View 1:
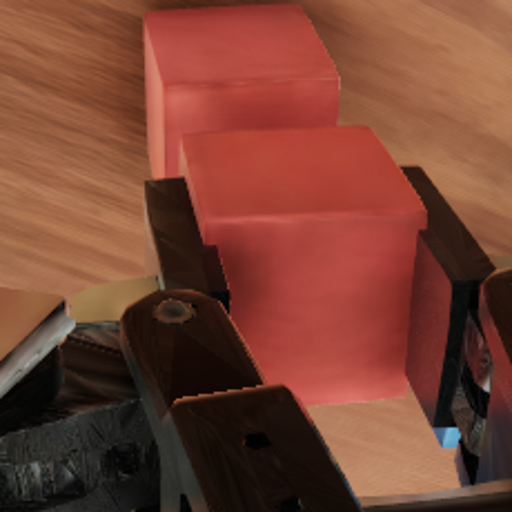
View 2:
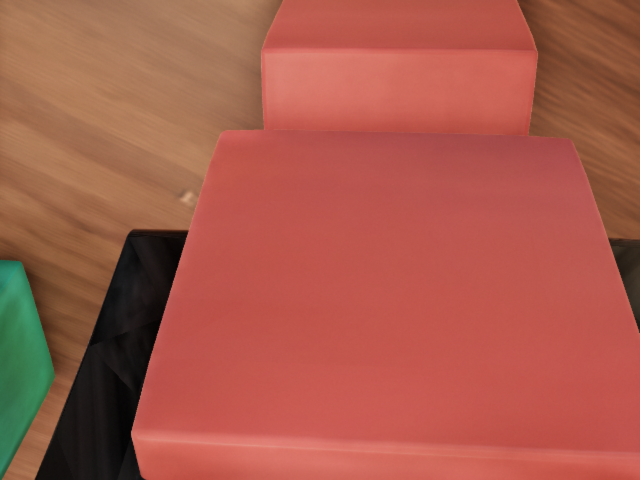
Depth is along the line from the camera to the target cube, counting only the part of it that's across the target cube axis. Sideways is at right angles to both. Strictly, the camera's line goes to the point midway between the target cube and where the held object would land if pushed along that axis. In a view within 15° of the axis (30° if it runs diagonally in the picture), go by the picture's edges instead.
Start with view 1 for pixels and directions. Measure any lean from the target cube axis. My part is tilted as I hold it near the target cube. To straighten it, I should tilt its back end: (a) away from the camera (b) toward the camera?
a
